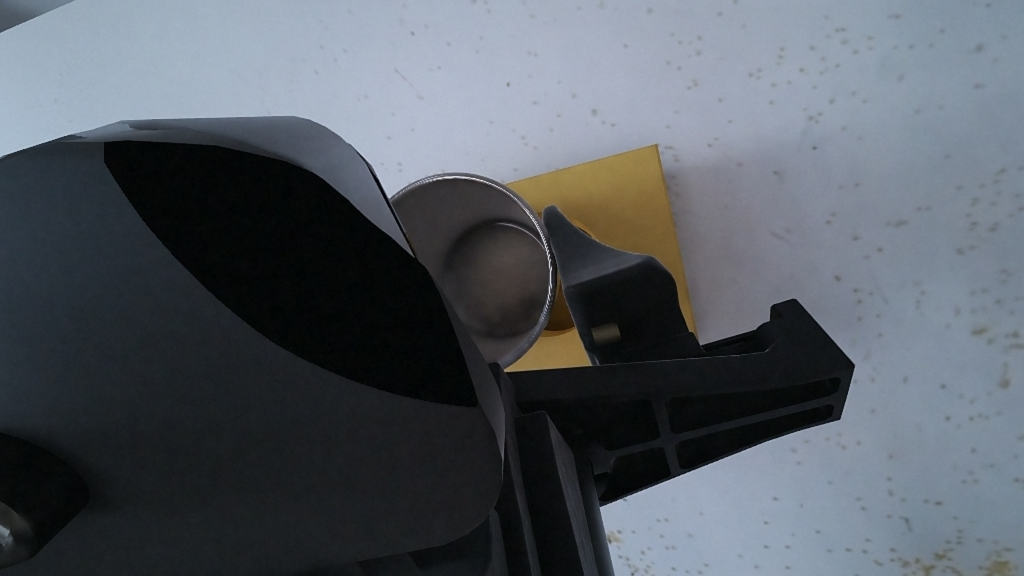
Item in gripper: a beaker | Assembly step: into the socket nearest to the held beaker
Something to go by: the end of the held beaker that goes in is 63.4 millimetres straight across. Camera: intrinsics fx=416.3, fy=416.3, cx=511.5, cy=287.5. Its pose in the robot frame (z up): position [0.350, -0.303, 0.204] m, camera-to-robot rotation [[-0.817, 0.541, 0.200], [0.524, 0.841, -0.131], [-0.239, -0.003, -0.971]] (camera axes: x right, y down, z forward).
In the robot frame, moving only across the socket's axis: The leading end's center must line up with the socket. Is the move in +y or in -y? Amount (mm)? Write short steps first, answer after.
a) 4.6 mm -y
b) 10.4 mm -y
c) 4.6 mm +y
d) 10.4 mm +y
Move right ≈ 22.3 mm, along [-0.84, 0.54, 0.00]
Move down in the image ≈ -2.0 mm, along [0.54, 0.84, 0.00]
y: 22.3 × 0.54 + -2.0 × 0.84 = 10.4 mm
=> d
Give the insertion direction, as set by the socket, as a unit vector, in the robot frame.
[0.00, 0.00, -1.00]
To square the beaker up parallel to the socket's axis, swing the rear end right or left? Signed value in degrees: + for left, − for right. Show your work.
Leading end at [500, 278]
50 mm back along its center line: [474, 278]
If it were straight, that would be at [466, 275]
The difference has a component of 7.9 px right
At about 2.35 px/mm, that's 7.9 / 2.35 = 3.4 mm
Its rear end leans asin(3.4 / 50) = 4° that way, so its leading end points left
=> 4
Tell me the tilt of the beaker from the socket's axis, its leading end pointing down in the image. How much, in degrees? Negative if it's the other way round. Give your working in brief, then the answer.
Leading end at [500, 278]
50 mm back along its center line: [474, 278]
If it were straight, that would be at [466, 275]
The difference has a component of 2.7 px down in the image
At about 2.49 px/mm, that's 2.7 / 2.49 = 1.1 mm
Its rear end leans asin(1.1 / 50) = 1° that way, so its leading end points up in the image
=> -1
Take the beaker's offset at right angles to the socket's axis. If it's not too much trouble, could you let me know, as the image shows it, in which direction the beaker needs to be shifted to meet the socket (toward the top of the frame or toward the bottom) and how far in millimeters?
Toward the top of the frame, 2.0 mm
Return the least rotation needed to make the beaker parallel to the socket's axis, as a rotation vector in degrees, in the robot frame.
[3, 3, 0]
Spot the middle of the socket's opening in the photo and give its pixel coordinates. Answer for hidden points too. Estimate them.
[543, 274]
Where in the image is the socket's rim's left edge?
[483, 274]
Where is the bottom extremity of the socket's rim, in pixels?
[543, 337]
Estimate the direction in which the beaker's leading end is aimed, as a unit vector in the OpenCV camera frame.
[0.17, -0.02, 0.98]
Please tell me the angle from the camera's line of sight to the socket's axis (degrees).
10°
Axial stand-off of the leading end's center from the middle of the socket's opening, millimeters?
Hard to tell from nearly end-on: roughly 0 to 10 mm. A side view would settle it.
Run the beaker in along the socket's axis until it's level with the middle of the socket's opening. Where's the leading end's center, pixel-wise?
[501, 278]
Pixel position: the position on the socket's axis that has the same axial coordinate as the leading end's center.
[542, 274]
